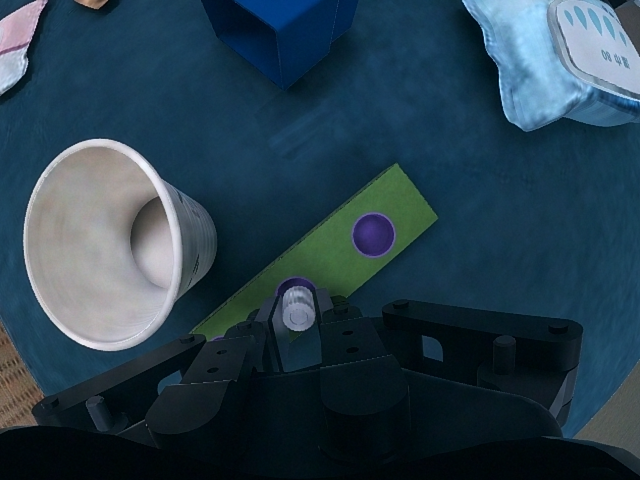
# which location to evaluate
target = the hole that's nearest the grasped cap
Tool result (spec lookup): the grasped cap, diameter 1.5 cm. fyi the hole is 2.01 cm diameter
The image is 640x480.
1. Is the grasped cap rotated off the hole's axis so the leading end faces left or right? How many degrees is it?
0 deg

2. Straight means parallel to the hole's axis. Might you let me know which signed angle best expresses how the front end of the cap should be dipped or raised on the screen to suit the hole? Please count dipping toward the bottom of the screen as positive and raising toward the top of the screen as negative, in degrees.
+10°

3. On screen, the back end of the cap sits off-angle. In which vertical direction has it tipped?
Down
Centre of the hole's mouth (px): [296, 298]
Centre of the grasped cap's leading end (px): [298, 300]
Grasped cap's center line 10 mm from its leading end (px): [298, 309]
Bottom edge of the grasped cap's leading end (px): [298, 314]
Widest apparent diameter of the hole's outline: 42 px
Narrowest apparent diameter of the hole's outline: 41 px
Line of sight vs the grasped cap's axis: 24 deg

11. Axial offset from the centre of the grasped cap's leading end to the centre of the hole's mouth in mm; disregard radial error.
Can't tell exactly from nearly end-on: roughly 0 to 13 mm. A side view would settle it.
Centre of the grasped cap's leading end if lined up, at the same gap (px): [296, 299]
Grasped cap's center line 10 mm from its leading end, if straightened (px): [298, 305]
